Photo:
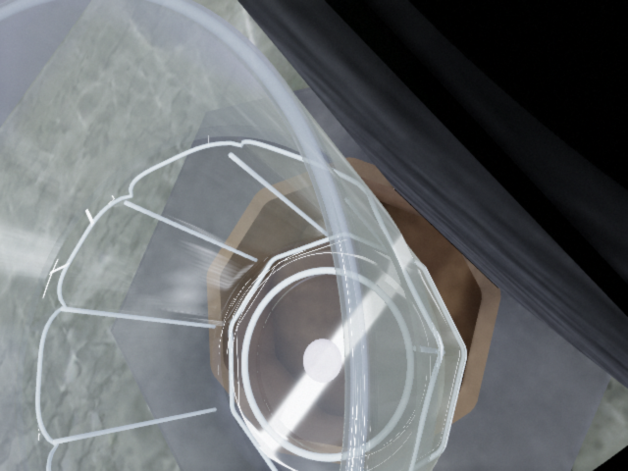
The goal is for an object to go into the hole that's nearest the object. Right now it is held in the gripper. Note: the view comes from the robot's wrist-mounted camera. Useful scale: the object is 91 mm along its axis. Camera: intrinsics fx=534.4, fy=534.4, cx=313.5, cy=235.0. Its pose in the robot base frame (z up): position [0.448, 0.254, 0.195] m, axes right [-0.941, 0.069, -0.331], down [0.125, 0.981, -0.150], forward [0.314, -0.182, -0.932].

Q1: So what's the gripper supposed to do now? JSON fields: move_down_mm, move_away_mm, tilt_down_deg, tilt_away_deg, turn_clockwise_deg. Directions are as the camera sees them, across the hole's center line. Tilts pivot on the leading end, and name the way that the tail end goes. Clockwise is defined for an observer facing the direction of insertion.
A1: {"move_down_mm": -13.0, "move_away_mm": 0.3, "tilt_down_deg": 4, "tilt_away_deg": -6, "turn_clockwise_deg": 0}
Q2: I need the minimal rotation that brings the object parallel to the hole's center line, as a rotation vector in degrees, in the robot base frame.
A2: [-4, -6, 0]
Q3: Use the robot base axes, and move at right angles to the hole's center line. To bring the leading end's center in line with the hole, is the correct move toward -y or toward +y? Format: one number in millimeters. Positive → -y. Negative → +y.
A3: 13
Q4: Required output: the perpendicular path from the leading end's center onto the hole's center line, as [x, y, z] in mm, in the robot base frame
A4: [0.3, -13.0, 0.0]
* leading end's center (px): (335,360)
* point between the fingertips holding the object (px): (263,357)
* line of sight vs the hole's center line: 17°
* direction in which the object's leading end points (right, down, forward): [0.43, 0.20, 0.88]
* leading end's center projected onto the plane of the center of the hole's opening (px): (342,358)
